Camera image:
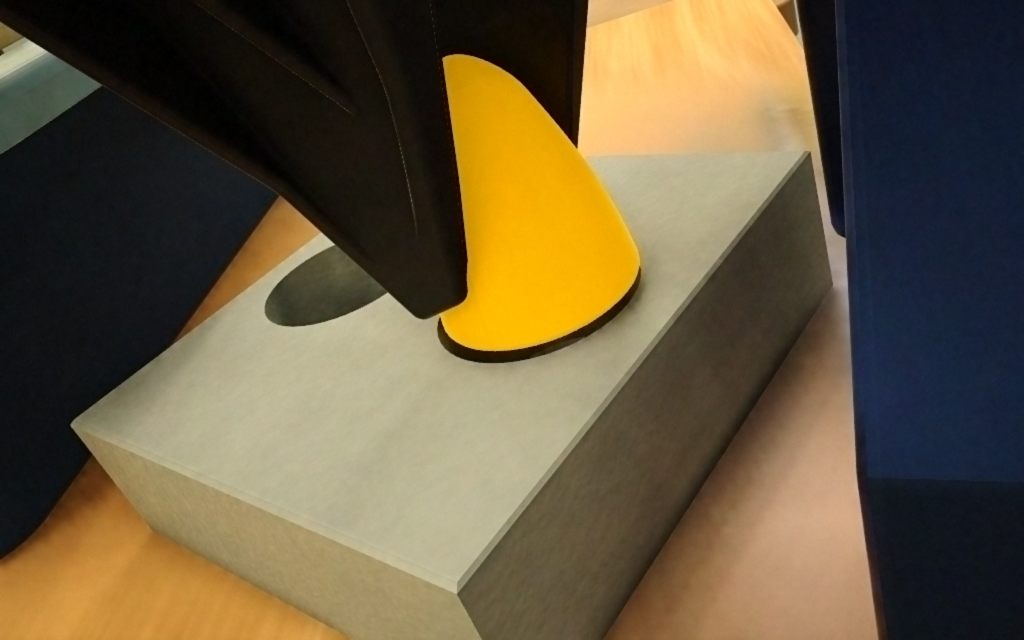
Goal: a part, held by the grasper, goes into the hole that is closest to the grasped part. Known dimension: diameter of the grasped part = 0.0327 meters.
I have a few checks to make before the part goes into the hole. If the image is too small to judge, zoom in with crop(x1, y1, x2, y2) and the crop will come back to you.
crop(260, 0, 740, 480)
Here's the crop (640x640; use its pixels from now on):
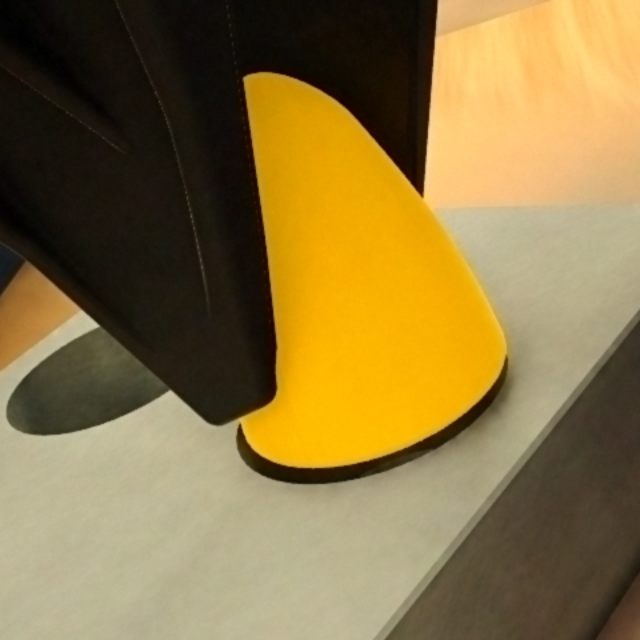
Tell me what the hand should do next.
Shift the part 0.9 mm left and 1.4 mm farther from the camera. Then guide it straight in.
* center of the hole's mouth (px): (368, 394)
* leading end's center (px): (374, 387)
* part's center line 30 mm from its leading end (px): (282, 154)
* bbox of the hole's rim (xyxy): [236, 319, 507, 484]
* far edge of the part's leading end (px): (353, 332)
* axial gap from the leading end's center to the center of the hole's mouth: 1.5 mm
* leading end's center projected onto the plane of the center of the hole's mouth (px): (378, 397)
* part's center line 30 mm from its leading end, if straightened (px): (287, 154)
